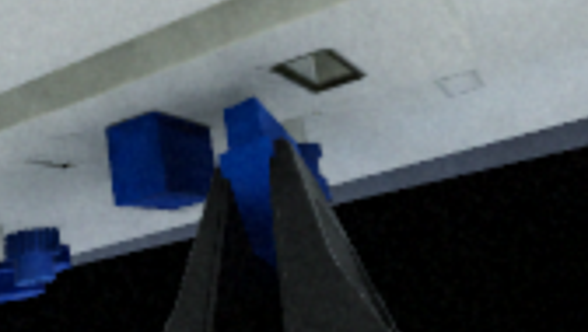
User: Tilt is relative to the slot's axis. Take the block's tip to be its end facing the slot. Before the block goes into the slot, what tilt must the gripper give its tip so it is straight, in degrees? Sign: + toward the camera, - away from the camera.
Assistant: +22°
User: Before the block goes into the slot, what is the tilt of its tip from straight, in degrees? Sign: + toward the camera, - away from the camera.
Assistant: -22°
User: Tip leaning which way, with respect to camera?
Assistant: Away from the camera.
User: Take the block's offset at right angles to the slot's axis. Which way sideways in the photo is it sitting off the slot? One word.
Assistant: left
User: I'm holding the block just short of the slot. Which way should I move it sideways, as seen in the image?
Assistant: Right.
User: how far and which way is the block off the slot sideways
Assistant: 12.9 mm left
